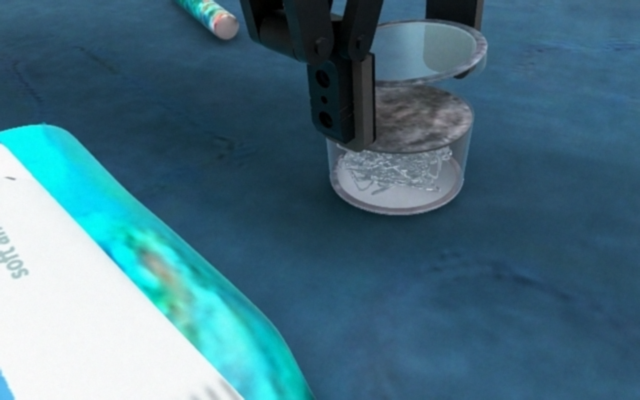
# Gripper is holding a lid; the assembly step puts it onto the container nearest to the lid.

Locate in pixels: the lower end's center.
[404, 63]

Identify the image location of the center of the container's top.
[398, 113]

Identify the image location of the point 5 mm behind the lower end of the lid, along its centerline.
[403, 51]

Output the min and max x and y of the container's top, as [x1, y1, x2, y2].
[323, 81, 474, 152]

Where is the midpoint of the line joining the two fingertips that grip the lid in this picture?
[401, 98]

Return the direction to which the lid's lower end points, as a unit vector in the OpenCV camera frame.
[0.14, 0.80, 0.58]

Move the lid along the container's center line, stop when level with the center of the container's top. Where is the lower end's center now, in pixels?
[402, 109]

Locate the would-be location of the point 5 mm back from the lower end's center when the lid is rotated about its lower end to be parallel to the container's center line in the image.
[404, 51]

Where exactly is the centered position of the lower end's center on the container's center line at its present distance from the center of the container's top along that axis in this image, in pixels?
[399, 67]

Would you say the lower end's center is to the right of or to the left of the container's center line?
Right

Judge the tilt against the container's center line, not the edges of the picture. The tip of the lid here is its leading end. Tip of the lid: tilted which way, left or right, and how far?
5° to the right

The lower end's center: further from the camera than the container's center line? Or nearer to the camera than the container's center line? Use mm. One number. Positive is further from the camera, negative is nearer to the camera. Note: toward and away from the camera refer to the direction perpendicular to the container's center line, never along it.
3.6

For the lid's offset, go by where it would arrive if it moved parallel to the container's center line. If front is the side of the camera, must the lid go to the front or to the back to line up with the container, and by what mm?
To the front, 3.6 mm.
